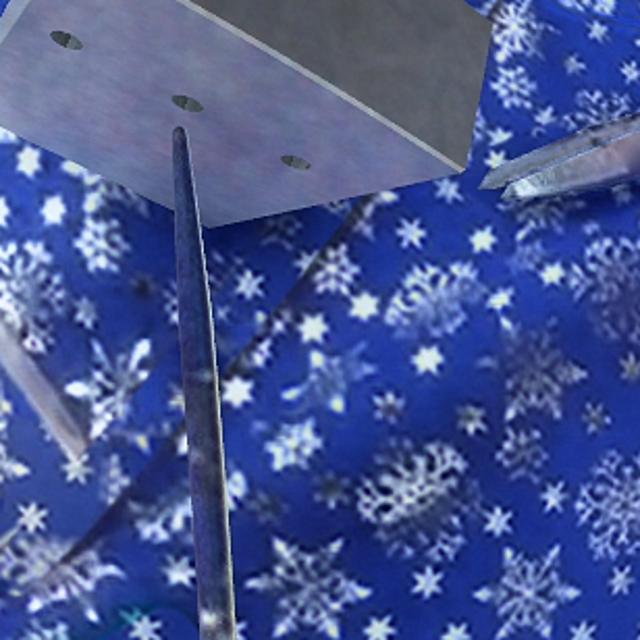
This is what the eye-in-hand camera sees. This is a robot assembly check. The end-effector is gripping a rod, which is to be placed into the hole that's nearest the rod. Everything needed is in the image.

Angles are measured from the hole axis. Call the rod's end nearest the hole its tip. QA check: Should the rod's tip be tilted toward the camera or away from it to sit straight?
The tip should be tilted 10° toward the camera.

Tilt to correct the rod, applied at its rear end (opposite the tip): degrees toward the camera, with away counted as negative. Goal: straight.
-10°

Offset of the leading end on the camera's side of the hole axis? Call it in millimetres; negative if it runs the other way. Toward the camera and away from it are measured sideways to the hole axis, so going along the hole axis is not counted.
0.2

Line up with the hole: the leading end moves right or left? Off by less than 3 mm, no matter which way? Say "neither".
neither
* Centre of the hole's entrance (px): (187, 103)
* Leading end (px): (178, 125)
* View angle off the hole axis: 67 degrees
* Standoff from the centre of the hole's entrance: 4.0 mm
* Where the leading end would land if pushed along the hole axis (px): (187, 102)
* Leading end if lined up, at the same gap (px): (179, 125)
